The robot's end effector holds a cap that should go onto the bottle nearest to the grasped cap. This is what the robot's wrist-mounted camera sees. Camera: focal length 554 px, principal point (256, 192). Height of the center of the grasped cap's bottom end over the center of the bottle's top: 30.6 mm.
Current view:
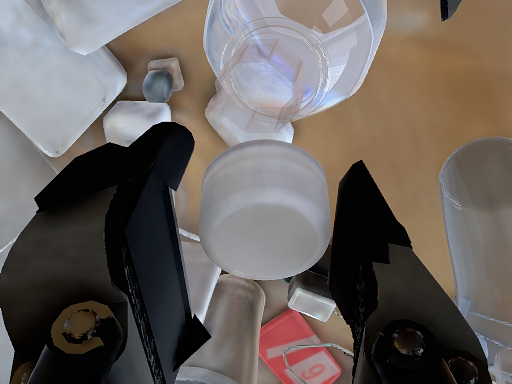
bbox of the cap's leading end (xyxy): [201, 138, 327, 230]
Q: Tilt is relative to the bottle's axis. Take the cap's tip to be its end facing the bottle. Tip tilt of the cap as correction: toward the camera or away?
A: As correction, the tip should be tilted 3° away from the camera.
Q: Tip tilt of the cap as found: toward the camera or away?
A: As found, the tip is tilted 3° toward the camera.
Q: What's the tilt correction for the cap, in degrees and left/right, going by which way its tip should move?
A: 13° right
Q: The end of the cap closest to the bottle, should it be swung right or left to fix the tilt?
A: It should be swung right.
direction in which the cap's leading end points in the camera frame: [0.00, -0.68, 0.73]
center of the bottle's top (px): (256, 97)
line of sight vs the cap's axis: 43°
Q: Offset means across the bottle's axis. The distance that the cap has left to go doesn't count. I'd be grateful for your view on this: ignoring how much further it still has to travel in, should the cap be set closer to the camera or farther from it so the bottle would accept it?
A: closer
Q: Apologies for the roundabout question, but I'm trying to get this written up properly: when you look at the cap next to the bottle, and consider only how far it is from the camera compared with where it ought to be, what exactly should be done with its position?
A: Move it closer to the camera
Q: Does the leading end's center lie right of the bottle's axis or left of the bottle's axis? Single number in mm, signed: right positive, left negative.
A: 10.1
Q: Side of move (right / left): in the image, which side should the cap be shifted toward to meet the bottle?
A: Left
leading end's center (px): (264, 187)
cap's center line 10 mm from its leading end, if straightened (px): (255, 213)
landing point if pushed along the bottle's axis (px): (284, 125)
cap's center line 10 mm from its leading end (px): (264, 217)
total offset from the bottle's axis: 11.3 mm
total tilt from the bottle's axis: 13°
